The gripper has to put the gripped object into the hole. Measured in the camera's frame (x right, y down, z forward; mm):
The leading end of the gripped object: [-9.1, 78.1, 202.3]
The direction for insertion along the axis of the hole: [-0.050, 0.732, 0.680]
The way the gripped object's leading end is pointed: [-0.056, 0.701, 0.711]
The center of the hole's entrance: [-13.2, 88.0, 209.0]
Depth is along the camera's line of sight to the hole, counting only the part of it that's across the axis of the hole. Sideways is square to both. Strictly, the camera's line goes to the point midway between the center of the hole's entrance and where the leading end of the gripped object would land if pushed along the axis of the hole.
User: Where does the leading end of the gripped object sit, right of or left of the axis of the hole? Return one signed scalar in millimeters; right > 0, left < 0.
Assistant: 3.5
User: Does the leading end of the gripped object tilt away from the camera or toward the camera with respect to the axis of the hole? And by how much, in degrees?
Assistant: away, 2°
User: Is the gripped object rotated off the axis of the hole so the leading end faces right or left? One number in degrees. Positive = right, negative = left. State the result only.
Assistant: 0
